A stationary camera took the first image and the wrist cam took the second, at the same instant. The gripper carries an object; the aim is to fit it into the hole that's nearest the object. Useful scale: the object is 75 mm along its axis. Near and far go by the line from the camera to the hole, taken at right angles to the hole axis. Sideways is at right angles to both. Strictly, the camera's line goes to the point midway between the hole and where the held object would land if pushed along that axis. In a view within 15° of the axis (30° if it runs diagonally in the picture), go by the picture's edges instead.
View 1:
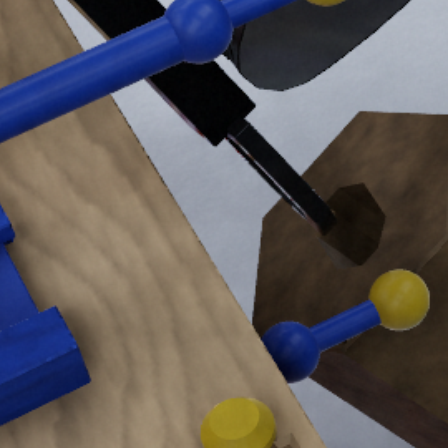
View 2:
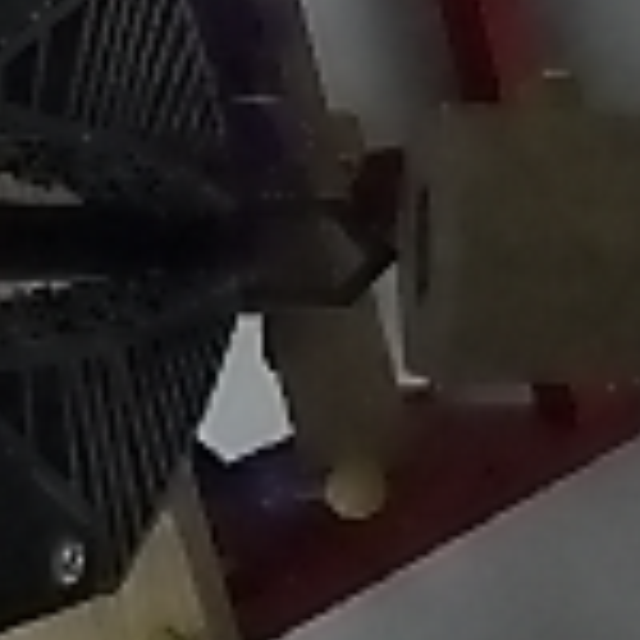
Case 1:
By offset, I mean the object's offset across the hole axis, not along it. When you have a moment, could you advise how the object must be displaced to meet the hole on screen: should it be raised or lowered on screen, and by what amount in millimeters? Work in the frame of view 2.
Raised, 1.7 mm
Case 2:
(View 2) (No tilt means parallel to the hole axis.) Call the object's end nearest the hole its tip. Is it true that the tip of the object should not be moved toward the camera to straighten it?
No
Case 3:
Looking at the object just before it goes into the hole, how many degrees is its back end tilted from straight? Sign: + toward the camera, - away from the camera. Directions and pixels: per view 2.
+9°
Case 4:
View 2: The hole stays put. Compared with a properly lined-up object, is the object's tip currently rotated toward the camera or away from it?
The tip is rotated 9° away from the camera.
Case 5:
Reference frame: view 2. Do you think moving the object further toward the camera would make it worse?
No
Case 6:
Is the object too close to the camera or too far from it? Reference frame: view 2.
Too far
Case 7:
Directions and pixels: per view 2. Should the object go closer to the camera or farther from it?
Closer
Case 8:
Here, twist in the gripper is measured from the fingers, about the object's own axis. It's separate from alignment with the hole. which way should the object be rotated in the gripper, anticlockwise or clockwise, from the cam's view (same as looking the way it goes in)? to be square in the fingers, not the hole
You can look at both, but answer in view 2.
clockwise
